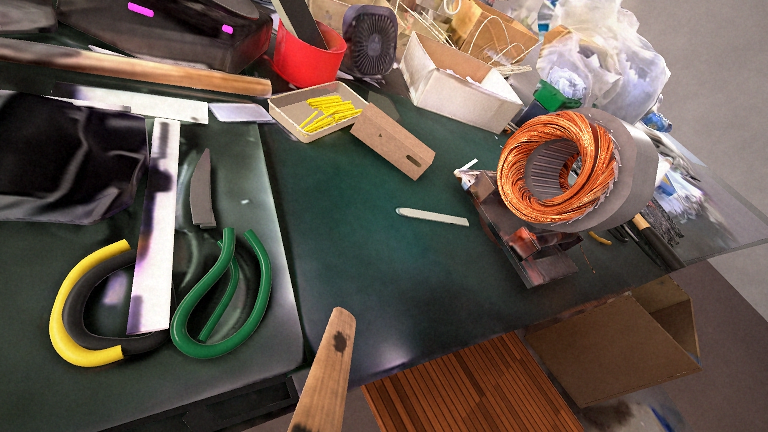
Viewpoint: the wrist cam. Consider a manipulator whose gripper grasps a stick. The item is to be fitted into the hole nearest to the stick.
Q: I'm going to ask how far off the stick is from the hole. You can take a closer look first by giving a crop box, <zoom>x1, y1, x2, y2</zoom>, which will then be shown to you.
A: <zoom>220, 52, 600, 432</zoom>
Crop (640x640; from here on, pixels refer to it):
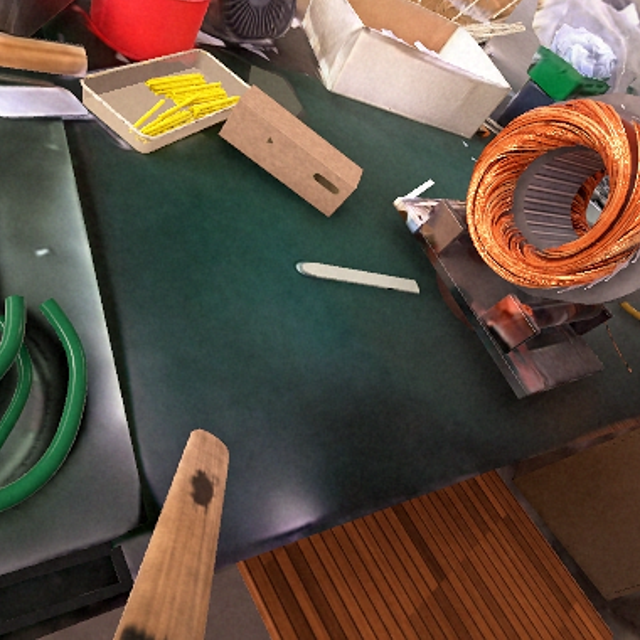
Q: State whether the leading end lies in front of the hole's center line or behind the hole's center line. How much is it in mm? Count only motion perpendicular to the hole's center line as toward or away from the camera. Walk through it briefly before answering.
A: Leading end at (212, 436), hole at (326, 183)
Gap along the axis ≈ 239.0 mm
Pushed straight in, it lands at (324, 196)
Its miss has a component of 11.9 px away from the viewer
Scale that way ≈ 1.03 px/mm
Offset = 11.9 / 1.03 = 11.6 mm
So: 11.6 mm behind
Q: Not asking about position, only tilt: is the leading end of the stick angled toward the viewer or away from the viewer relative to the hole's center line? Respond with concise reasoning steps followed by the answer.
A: If it were straight, the stick would be seen about 63° from end-on
It's seen about 35° from end-on
Its back end leans 63 - 35 = 28° toward the viewer, so its leading end points away from the viewer
So: Away
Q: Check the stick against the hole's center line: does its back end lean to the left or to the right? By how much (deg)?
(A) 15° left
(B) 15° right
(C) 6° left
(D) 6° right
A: D
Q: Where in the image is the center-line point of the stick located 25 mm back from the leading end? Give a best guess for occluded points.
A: (203, 468)
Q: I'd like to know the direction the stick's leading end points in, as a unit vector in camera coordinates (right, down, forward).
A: [0.03, -0.28, 0.96]
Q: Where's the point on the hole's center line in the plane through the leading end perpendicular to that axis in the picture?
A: (211, 423)
